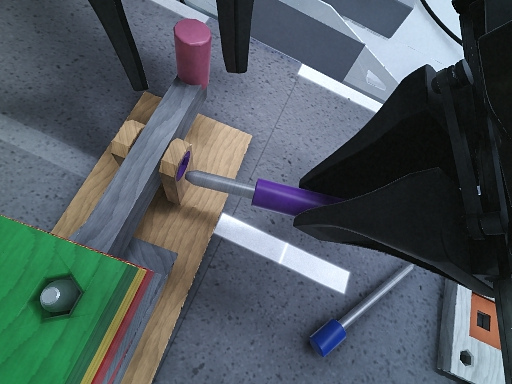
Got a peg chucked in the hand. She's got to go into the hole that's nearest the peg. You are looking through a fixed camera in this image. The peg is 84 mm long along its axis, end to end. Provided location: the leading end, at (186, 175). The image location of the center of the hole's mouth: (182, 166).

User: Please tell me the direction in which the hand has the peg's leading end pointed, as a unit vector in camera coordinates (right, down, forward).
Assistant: [-0.97, -0.24, 0.00]
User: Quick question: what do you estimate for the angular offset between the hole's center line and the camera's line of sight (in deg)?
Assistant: 78°
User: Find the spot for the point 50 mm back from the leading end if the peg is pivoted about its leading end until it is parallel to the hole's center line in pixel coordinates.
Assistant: (275, 211)
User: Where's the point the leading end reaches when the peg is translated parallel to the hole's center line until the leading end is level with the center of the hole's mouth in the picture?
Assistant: (179, 172)
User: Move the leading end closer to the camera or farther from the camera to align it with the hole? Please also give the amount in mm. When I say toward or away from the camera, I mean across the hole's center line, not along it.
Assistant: Can't tell exactly from this view: probably between 1.0 mm closer and 10.0 mm farther. I'd look again from closer, or from another side.
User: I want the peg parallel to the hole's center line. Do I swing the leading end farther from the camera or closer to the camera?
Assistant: closer
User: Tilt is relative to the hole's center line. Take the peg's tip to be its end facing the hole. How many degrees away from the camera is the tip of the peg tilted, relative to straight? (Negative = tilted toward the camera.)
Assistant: 4°
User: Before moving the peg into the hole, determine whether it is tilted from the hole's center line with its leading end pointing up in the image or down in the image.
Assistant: down
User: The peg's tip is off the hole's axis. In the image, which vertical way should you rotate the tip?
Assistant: Up
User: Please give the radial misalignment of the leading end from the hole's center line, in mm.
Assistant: 3.9 mm
